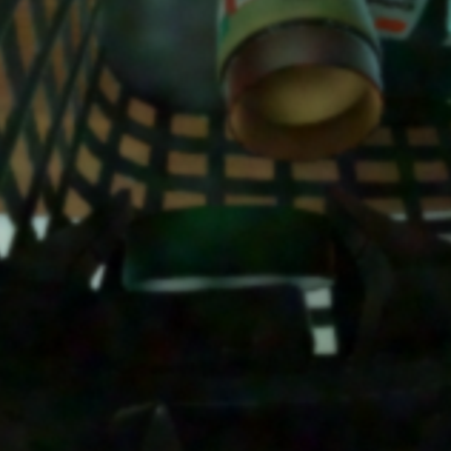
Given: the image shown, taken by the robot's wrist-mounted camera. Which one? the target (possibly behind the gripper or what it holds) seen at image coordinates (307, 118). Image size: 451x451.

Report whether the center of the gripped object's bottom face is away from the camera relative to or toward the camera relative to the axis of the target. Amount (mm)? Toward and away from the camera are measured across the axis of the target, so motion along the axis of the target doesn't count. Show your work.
Leading end at (228, 230), target at (307, 118)
Gap along the axis ≈ 43.3 mm
Pushed straight on, it lands at (226, 126)
Its miss has a component of 2.0 px away from the camera
Scale that way ≈ 1.66 px/mm
Offset = 2.0 / 1.66 = 1.2 mm
Final answer: Away, 1.2 mm
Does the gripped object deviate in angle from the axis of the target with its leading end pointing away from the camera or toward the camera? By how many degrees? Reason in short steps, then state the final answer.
Leading end at (228, 230)
10 mm back along its center line: (229, 260)
If it were straight, that would be at (228, 257)
The difference has a component of 3.3 px away from the camera
At about 1.29 px/mm, that's 3.3 / 1.29 = 2.6 mm
Its back end leans asin(2.6 / 10) = 15° that way, so its leading end points toward the camera
Final answer: Toward, 15°
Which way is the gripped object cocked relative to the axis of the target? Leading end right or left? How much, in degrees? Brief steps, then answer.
Leading end at (228, 230)
10 mm back along its center line: (229, 260)
If it were straight, that would be at (228, 257)
The difference has a component of 0.5 px left
At about 3.13 px/mm, that's 0.5 / 3.13 = 0.2 mm
Its back end leans asin(0.2 / 10) = 1° that way, so its leading end points right
Final answer: Right, 1°
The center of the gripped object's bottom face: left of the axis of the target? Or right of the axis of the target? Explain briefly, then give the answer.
Leading end at (228, 230), target at (307, 118)
Gap along the axis ≈ 43.3 mm
Pushed straight on, it lands at (226, 126)
Its miss has a component of 80.8 px left
Scale that way ≈ 2.7 px/mm
Offset = 80.8 / 2.7 = 29.9 mm
Final answer: Left
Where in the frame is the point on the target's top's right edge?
(385, 110)
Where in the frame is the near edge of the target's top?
(307, 61)
